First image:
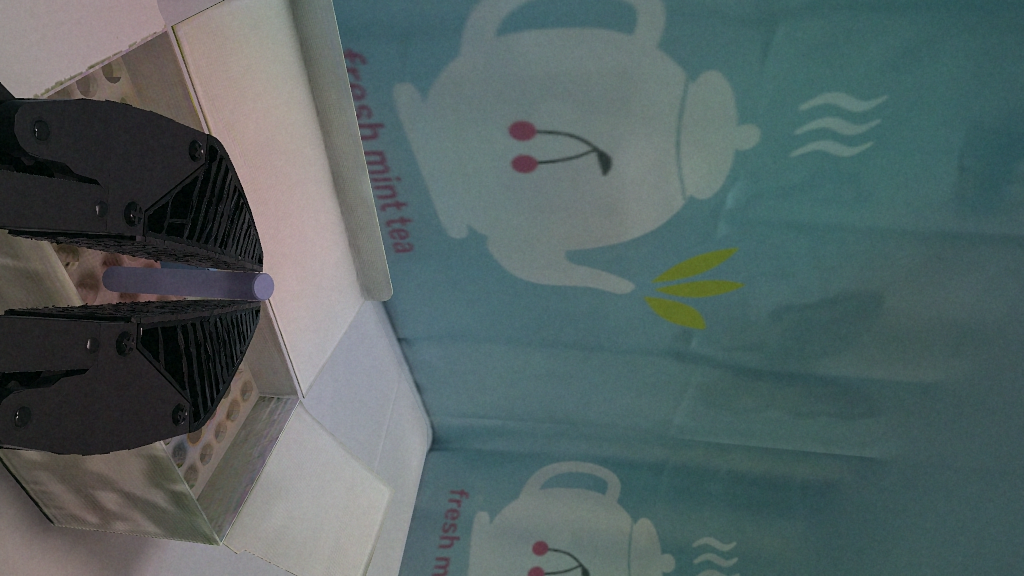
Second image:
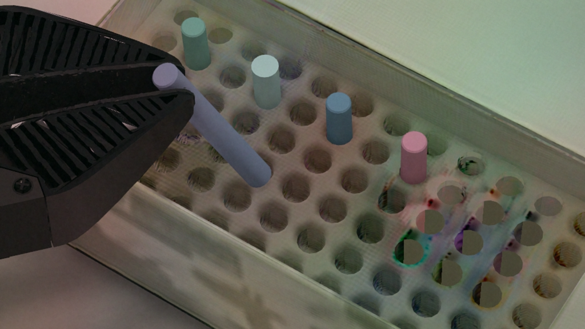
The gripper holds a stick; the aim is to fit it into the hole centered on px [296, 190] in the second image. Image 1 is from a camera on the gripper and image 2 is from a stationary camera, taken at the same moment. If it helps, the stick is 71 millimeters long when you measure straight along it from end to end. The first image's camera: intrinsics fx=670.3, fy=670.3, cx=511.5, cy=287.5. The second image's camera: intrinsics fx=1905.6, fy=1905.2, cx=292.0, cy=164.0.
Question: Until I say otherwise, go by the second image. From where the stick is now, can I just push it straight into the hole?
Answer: No. Tilt the stick's back end 19° right and 5° away from the camera, pivoting on its leading end. Shift the stick 11 mm right and 5 mm toward the camera. Then slide it straight in.

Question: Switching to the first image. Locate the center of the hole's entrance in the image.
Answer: [127, 302]

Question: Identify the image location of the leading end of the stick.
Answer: [115, 279]

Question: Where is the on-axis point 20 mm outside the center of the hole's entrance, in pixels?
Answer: [180, 305]

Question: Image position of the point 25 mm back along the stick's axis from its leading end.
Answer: [162, 281]

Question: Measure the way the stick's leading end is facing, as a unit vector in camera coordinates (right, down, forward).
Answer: [-0.88, -0.04, 0.48]

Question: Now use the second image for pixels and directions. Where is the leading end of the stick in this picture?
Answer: [258, 175]

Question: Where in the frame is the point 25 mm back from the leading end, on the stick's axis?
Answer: [227, 141]

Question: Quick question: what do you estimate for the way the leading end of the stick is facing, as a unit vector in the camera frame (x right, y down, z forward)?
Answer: [0.36, 0.40, 0.84]

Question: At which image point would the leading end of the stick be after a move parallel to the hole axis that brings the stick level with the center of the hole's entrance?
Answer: [258, 179]

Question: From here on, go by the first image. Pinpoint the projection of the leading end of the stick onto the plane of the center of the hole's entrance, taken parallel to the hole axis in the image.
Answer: [108, 278]

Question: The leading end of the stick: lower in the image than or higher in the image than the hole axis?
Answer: higher
